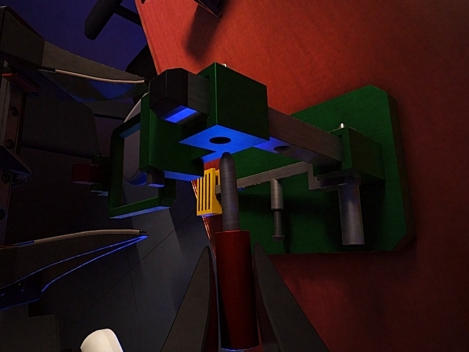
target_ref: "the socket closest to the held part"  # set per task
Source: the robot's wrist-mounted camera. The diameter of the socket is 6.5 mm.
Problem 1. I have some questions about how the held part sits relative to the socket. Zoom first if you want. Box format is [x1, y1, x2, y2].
[140, 100, 300, 260]
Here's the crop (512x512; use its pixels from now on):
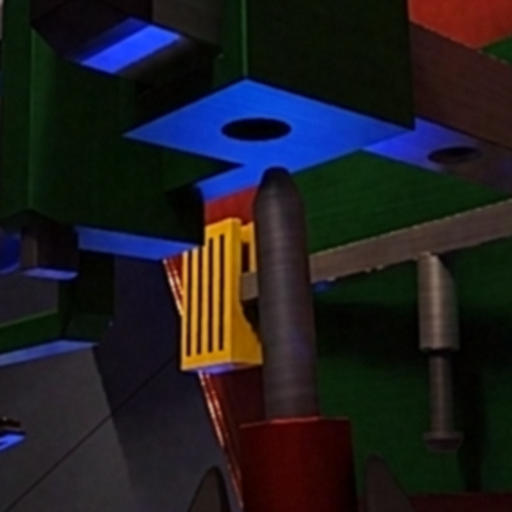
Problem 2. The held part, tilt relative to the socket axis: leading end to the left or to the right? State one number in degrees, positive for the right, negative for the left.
-2
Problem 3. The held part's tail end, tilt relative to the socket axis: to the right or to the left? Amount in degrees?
2° right
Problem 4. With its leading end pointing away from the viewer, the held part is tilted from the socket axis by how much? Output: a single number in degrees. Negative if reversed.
+1
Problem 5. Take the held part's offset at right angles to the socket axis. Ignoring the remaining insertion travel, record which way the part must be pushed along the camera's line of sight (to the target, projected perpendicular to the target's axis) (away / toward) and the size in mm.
Away, 6.1 mm
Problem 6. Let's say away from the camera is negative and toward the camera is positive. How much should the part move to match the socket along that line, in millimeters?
-6.1 mm
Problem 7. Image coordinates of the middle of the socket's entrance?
(256, 128)
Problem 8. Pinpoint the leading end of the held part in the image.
(275, 169)
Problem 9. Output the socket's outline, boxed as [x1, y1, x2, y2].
[228, 118, 283, 137]
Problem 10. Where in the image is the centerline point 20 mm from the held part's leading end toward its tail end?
(288, 341)
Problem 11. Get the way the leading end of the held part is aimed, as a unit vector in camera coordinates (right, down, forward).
[-0.07, -0.97, 0.24]
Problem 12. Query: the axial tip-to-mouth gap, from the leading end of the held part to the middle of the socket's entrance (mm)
7.1
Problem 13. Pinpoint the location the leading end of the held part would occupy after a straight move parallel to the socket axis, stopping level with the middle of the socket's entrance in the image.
(273, 110)
